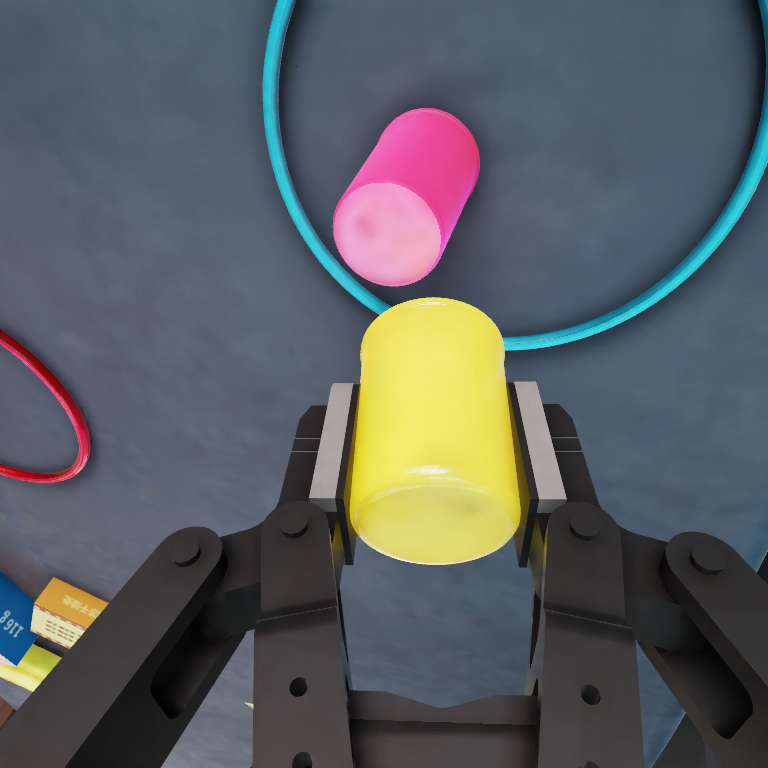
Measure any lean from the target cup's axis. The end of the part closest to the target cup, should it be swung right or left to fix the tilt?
It should be swung right.
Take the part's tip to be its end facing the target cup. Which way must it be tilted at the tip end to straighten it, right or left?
right
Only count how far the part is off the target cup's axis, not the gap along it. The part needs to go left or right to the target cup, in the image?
Left
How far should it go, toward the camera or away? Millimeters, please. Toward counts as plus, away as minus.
+22.6 mm
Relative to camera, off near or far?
Far
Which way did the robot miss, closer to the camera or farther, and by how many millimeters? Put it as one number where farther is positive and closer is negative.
+22.6 mm
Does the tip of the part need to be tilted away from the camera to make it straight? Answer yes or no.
yes
